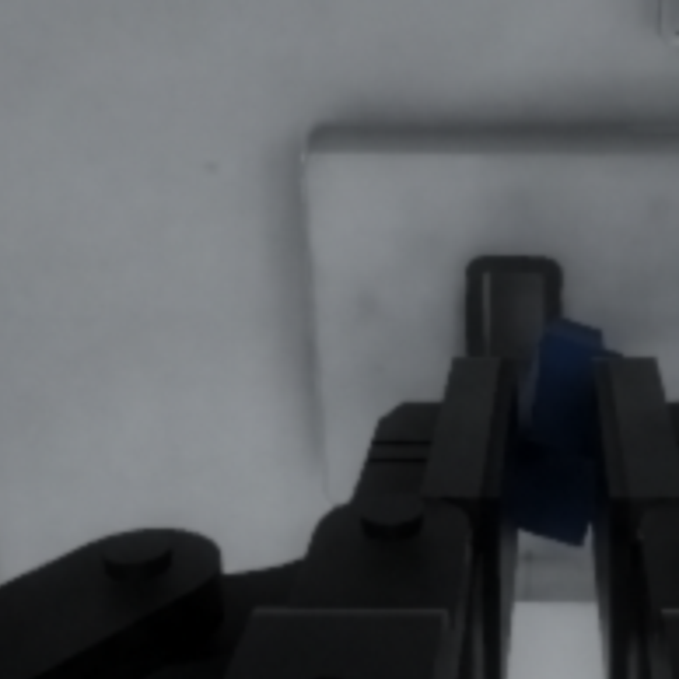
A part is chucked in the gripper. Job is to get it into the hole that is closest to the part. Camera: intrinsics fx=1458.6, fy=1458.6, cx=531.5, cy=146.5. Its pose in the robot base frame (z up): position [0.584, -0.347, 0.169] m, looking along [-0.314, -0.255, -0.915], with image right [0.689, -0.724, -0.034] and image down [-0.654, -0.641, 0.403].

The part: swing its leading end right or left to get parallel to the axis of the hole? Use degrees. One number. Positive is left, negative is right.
-1
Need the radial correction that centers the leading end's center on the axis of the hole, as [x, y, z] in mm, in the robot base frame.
[-2.0, 5.1, 0.0]
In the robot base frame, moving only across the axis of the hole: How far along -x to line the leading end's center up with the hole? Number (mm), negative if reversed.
2.0
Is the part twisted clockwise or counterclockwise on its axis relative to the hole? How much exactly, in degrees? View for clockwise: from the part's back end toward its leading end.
17 degrees clockwise
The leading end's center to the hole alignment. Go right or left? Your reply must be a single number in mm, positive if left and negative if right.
5.2
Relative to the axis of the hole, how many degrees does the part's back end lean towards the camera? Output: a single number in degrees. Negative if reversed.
10
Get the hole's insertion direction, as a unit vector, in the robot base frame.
[0.00, 0.00, -1.00]
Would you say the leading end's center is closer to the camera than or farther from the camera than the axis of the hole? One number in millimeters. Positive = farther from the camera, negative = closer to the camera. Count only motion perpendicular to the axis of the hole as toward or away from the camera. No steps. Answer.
1.8
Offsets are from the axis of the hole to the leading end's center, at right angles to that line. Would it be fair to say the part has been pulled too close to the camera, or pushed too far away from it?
pushed
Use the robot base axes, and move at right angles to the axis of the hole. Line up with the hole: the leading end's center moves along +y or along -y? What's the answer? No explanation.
+y
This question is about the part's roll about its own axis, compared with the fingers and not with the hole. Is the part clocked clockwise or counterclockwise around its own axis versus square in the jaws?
Clockwise
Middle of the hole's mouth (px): (514, 341)
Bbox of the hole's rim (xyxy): [482, 271, 544, 408]
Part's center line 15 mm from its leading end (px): (554, 444)
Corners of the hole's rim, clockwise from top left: (482, 271), (544, 272), (544, 408), (484, 407)
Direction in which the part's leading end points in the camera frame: [0.01, -0.23, 0.97]
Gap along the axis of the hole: 7.4 mm
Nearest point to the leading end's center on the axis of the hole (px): (511, 374)
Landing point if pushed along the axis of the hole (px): (555, 356)
